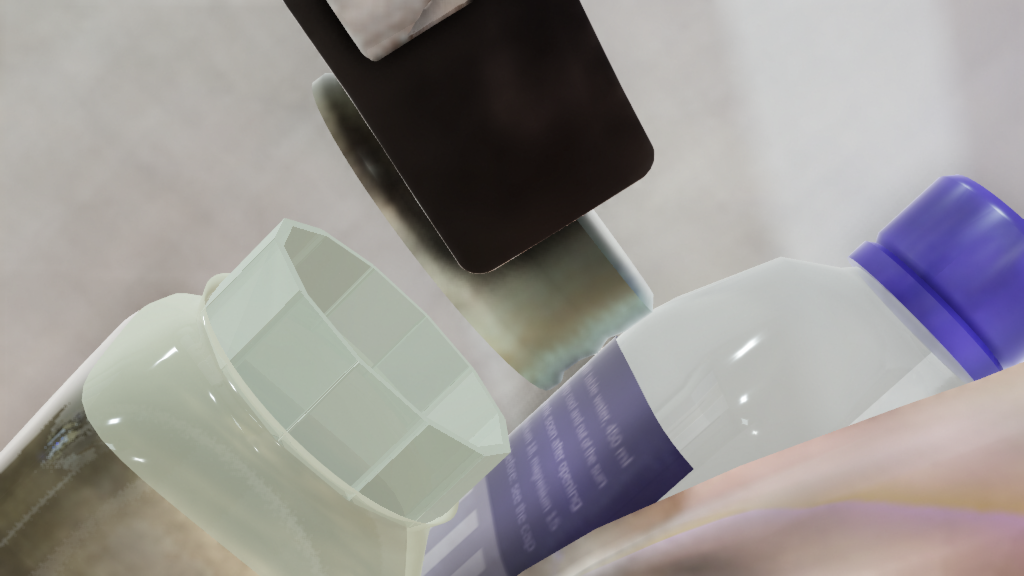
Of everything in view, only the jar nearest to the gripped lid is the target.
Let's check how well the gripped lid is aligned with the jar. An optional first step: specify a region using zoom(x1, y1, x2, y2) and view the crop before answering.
zoom(140, 0, 700, 560)
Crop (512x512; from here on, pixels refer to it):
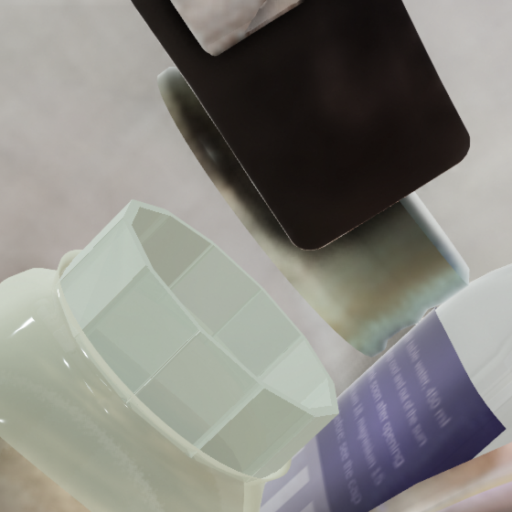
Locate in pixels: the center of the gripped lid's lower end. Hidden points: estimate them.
(270, 216)
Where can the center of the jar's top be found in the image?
(235, 306)
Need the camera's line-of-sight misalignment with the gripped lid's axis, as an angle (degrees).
82 degrees
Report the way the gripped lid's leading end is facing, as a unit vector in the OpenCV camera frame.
[-0.80, 0.59, 0.12]
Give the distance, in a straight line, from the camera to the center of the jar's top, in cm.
14.2 cm
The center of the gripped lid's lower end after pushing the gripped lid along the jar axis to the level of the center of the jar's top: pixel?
(205, 280)
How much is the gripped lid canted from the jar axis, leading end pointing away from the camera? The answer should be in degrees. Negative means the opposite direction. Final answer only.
-1
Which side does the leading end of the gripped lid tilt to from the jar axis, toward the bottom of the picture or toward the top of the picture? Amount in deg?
Up, 8 degrees
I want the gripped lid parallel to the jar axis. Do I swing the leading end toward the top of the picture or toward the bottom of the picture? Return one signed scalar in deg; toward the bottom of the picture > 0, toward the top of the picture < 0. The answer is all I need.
8
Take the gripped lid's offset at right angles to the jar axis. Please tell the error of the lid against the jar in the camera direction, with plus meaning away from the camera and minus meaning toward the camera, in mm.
-1.5 mm
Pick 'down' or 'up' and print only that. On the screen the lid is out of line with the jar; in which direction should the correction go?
down
